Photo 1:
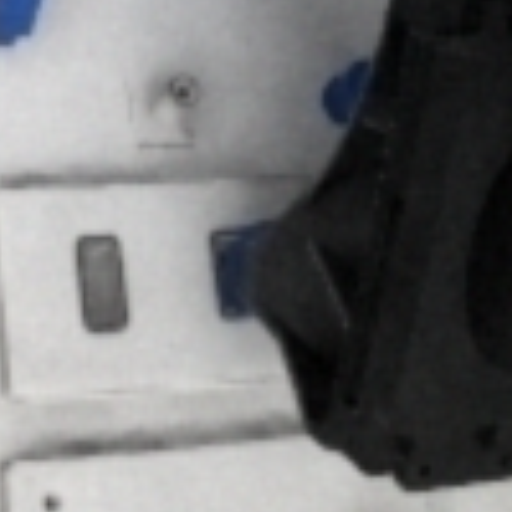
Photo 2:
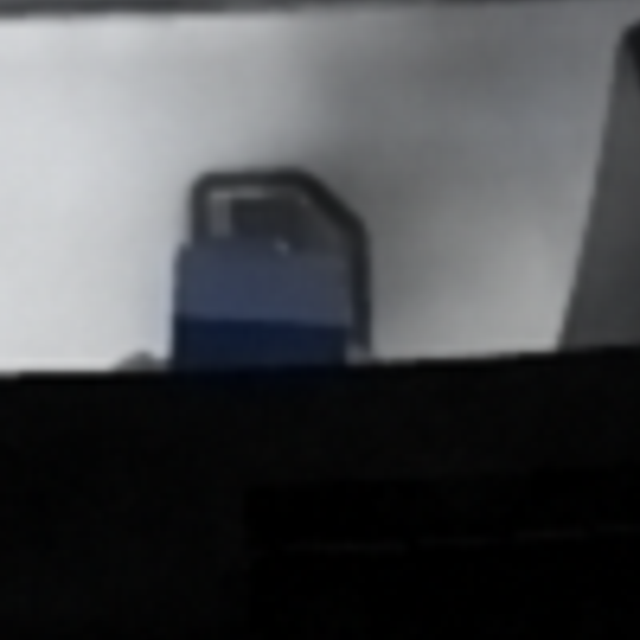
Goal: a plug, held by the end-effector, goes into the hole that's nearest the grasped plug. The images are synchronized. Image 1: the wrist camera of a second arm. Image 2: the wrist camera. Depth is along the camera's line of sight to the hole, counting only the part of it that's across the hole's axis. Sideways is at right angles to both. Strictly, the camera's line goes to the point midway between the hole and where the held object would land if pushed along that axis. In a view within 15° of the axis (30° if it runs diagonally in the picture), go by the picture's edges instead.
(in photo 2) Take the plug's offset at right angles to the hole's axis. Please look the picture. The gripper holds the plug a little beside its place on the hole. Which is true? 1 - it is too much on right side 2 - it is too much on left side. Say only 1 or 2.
2
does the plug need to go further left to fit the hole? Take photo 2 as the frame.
no
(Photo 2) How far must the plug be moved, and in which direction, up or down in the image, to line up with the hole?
2 mm up
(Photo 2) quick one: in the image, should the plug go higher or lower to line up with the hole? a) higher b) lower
a
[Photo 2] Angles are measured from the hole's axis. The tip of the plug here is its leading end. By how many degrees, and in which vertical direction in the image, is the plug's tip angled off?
10° up
